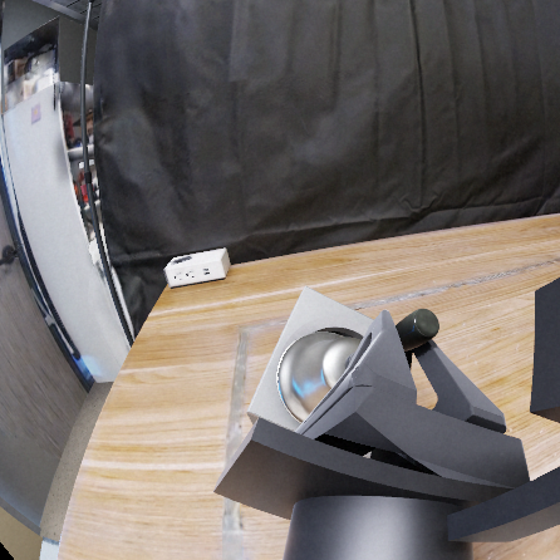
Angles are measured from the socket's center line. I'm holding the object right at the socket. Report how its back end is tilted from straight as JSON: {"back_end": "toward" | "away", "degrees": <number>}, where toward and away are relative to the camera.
{"back_end": "away", "degrees": 4.5}
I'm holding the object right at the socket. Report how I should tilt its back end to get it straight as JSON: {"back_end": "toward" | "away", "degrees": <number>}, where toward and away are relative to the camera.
{"back_end": "toward", "degrees": 4.5}
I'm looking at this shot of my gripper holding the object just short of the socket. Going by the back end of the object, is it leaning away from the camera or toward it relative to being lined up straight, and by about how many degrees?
Away from the camera, 4.5°
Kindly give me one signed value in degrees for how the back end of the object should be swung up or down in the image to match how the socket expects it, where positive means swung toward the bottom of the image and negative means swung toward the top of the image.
+2.0°
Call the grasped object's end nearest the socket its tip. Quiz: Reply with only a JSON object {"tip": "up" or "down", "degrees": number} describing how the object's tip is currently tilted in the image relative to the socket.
{"tip": "down", "degrees": 2.0}
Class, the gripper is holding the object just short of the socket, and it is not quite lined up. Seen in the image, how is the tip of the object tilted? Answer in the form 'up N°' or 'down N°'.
down 2.0°
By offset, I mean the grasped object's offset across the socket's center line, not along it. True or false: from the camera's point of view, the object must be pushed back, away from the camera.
True
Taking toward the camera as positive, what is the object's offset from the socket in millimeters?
13 mm
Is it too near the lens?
Yes
